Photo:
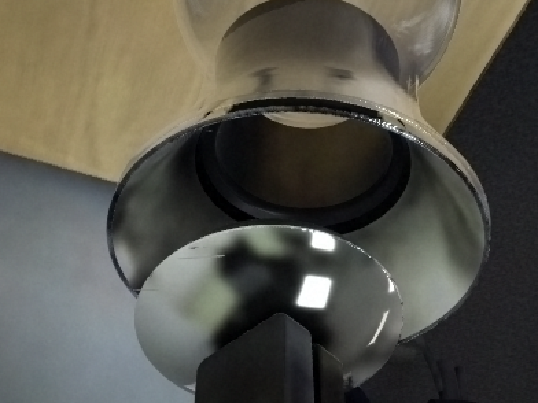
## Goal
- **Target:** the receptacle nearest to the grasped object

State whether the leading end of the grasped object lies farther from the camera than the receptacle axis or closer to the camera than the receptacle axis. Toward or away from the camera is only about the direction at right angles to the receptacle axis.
closer

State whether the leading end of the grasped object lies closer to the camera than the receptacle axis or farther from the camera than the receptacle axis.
closer

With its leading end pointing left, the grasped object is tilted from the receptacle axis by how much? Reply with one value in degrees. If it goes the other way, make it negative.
+3

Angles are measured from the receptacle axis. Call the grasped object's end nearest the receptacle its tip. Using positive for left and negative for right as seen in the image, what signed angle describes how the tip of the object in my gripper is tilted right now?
3°

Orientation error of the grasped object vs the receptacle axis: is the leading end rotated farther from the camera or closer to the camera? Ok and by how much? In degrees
farther, 6 deg

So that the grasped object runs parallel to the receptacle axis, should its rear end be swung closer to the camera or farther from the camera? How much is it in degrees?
farther, 6 deg

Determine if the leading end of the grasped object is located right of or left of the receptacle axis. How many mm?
left, 5 mm

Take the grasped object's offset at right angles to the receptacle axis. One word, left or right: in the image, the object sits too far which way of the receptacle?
left

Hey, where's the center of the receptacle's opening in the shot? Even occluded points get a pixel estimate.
[300, 252]

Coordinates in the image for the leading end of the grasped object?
[270, 298]

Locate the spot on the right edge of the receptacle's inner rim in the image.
[480, 264]

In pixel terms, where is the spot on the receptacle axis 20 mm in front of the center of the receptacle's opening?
[296, 327]

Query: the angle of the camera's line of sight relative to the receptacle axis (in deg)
49 deg

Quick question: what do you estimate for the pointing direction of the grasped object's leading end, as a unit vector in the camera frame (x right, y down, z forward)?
[-0.06, -0.61, 0.79]

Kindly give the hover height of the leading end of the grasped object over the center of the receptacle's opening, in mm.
18 mm

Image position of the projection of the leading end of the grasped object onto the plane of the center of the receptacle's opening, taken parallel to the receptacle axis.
[276, 232]
